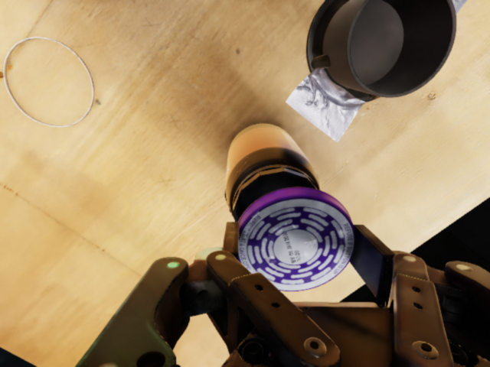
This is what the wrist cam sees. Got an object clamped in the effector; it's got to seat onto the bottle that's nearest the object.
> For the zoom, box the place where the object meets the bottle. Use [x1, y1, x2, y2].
[160, 150, 350, 340]
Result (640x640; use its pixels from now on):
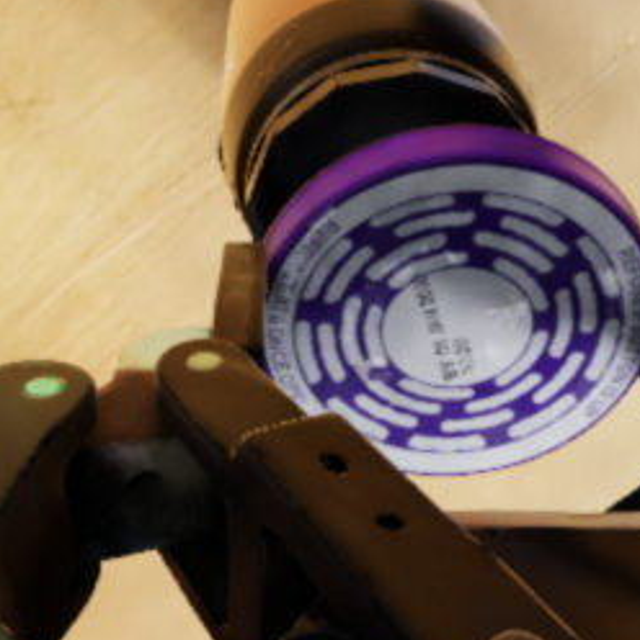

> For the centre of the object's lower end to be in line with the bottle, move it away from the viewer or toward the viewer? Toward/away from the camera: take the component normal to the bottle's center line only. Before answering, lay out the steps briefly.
Leading end at (449,297), bottle at (401,216)
Gap along the axis ≈ 26.4 mm
Pushed straight on, it lands at (423,222)
Its miss has a component of 11.9 px away from the viewer
Scale that way ≈ 4.5 px/mm
Offset = 11.9 / 4.5 = 2.6 mm
So: Toward

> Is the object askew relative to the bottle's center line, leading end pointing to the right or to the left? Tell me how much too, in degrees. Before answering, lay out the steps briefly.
Leading end at (449,297)
10 mm back along its center line: (458,336)
If it were straight, that would be at (460,332)
The difference has a component of 3.2 px to the left
At about 6.3 px/mm, that's 3.2 / 6.3 = 0.5 mm
Its back end leans asin(0.5 / 10) = 3° that way, so its leading end points to the right
So: 3° right

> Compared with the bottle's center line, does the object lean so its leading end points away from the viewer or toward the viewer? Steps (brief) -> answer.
If it were straight, the object would be seen about 35° from end-on
It's seen about 38° from end-on
Its back end leans 38 - 35 = 3° away from the viewer, so its leading end points toward the viewer
So: Toward

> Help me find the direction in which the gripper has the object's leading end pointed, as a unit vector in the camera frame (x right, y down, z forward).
[-0.01, -0.45, 0.89]

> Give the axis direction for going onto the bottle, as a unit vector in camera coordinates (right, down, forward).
[-0.04, -0.38, 0.92]

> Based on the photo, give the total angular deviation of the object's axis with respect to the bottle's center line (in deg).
5
